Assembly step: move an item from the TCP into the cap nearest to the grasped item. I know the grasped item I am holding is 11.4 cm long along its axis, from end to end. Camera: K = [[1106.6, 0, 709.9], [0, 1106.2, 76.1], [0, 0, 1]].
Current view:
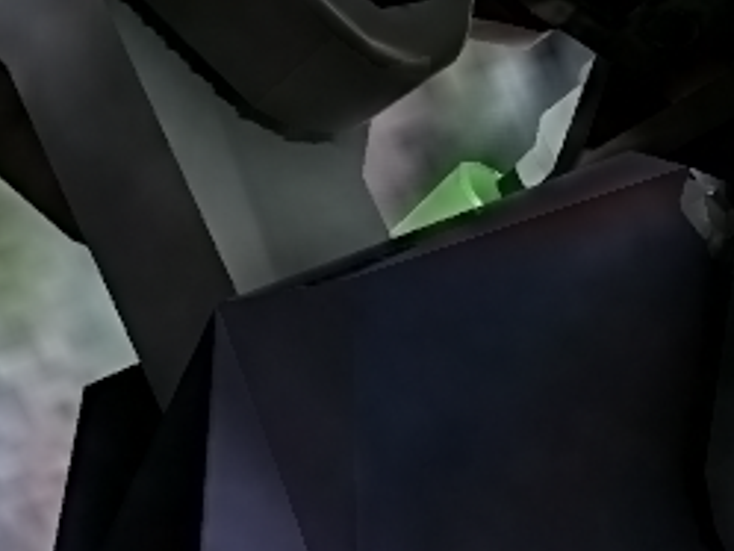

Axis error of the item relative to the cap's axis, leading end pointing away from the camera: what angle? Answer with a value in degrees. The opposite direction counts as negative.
+8

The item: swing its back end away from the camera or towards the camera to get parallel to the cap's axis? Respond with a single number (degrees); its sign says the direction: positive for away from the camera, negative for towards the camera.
+8

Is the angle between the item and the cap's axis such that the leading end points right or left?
Left

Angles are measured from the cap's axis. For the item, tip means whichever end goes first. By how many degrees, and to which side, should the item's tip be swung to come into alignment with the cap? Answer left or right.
9 degrees, right

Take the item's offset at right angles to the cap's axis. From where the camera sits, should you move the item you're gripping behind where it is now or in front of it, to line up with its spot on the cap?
Behind
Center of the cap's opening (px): (503, 201)
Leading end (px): (506, 193)
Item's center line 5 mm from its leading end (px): (531, 175)
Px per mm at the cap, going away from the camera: 2.5
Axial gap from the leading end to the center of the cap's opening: 3.3 mm
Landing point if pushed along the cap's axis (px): (492, 208)
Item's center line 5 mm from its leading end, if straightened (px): (529, 170)
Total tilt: 12°
